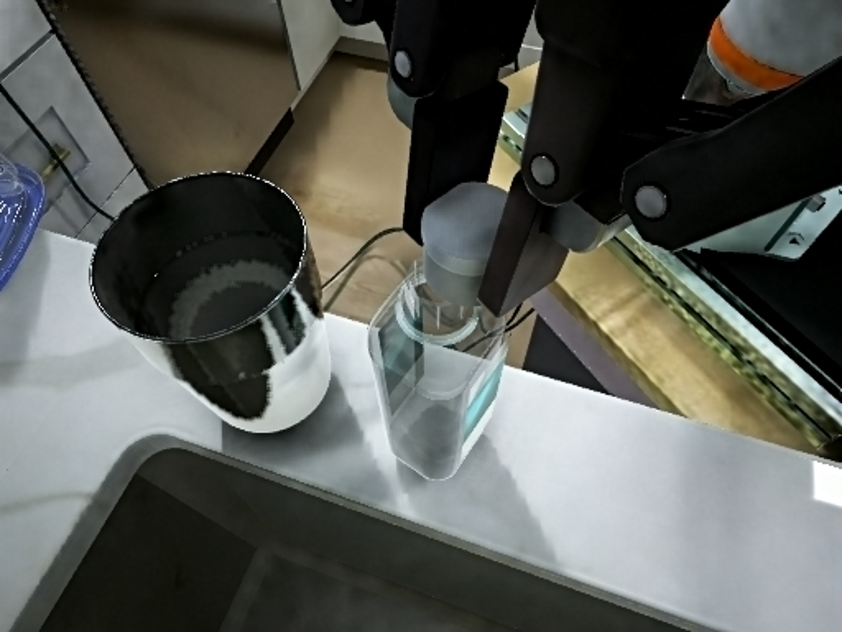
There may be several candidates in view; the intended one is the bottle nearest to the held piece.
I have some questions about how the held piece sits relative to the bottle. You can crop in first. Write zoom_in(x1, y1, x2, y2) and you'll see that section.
zoom_in(390, 210, 580, 400)
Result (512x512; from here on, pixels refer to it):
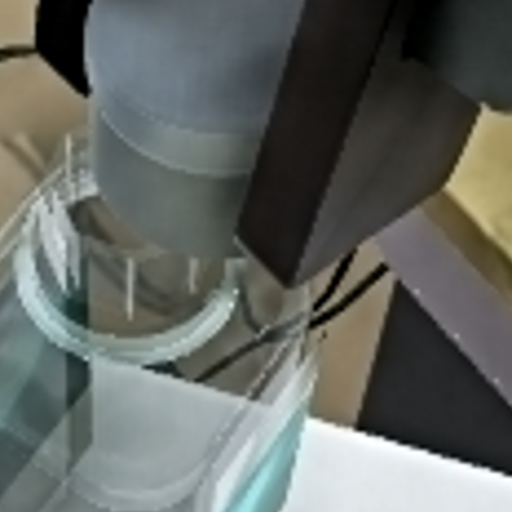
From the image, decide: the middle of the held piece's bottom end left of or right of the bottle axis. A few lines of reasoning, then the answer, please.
Bottom at (213, 156), bottle at (130, 184)
Gap along the axis ≈ 6.2 mm
Pushed straight on, it lands at (210, 194)
Its miss has a component of 80.0 px right
Scale that way ≈ 10.25 px/mm
Offset = 80.0 / 10.25 = 7.8 mm
Answer: right
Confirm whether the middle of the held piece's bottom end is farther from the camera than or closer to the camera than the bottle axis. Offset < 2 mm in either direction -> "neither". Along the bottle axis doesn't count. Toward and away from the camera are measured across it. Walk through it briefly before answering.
Bottom at (213, 156), bottle at (130, 184)
Gap along the axis ≈ 6.2 mm
Pushed straight on, it lands at (210, 194)
Its miss has a component of 6.1 px closer to the camera
Scale that way ≈ 8.43 px/mm
Offset = 6.1 / 8.43 = 0.7 mm
Answer: neither
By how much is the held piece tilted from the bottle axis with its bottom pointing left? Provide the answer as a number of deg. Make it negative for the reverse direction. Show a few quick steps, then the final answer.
Bottom at (213, 156)
10 mm back along its center line: (218, 89)
If it were straight, that would be at (220, 88)
The difference has a component of 1.4 px left
At about 11.36 px/mm, that's 1.4 / 11.36 = 0.1 mm
Its upper end leans asin(0.1 / 10) = 1° that way, so its bottom points right
Answer: -1
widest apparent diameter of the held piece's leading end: 247 px
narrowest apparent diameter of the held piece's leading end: 201 px
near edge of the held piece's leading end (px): (209, 261)
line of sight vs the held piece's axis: 36 degrees
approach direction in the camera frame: [0.02, 0.53, 0.85]
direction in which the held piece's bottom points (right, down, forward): [0.03, 0.51, 0.86]
